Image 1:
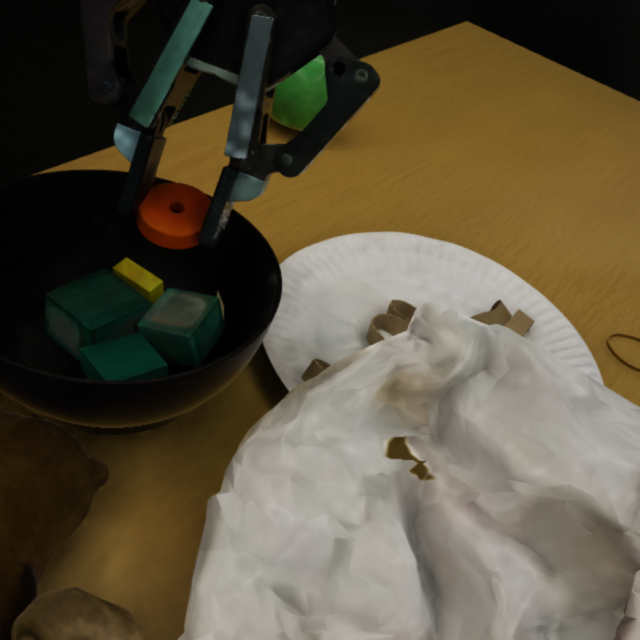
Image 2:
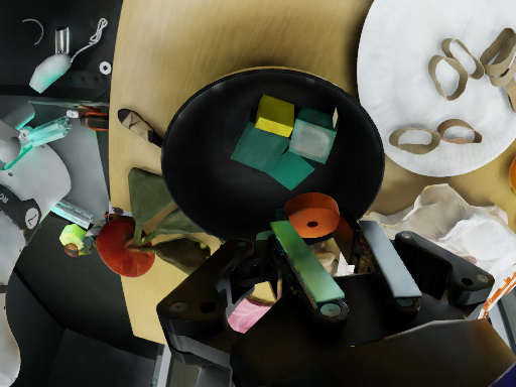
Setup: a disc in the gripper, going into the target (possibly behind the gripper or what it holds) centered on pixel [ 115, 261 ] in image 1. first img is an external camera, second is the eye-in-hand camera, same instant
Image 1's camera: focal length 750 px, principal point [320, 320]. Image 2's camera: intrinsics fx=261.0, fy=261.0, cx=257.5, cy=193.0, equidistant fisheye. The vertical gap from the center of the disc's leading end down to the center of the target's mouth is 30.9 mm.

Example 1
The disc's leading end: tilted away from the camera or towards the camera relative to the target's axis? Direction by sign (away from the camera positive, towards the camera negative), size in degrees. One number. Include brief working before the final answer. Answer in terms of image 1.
Leading end at [174, 222]
10 mm back along its center line: [176, 207]
If it were straight, that would be at [176, 205]
The difference has a component of 1.9 px towards the camera
At about 1.17 px/mm, that's 1.9 / 1.17 = 1.6 mm
Its back end leans asin(1.6 / 10) = 9° that way, so its leading end points away from the camera
Answer: 9

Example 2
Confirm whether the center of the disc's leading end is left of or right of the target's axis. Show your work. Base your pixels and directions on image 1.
Leading end at [174, 222], target at [115, 261]
Gap along the axis ≈ 30.9 mm
Pushed straight in, it lands at [167, 272]
Its miss has a component of 52.6 px right
Scale that way ≈ 2.03 px/mm
Offset = 52.6 / 2.03 = 25.9 mm
Answer: Right

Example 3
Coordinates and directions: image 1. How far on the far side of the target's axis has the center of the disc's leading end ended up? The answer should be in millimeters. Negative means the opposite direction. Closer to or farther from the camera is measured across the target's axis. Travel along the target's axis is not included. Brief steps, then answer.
Image 1: leading end at [174, 222], target at [115, 261]
Image 2: leading end at [310, 209], target at [271, 183]
Let g be the gap along the axis, d the offset away from image 1's camera, and s the offset to the right in image 1
s ≈ 25.9 mm
In image 1 it looks 21.3 mm out along the axis: 0.79 g + 0.61 d - 0.03 s = 21.3
In image 2 it looks 16.2 mm out along the axis: 0.65 g - 0.72 d - 0.25 s = 16.2
Solving: g = 30.8 mm, d = -3.7 mm
Answer: -3.7
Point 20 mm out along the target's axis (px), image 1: [118, 229]
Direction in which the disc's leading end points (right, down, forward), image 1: [-0.22, 0.63, 0.75]
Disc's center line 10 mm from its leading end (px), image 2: [311, 222]
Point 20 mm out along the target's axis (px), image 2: [271, 202]
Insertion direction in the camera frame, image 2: [0.06, -0.67, 0.74]
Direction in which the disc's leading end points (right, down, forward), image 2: [0.03, -0.79, 0.62]
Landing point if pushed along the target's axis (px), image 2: [306, 179]
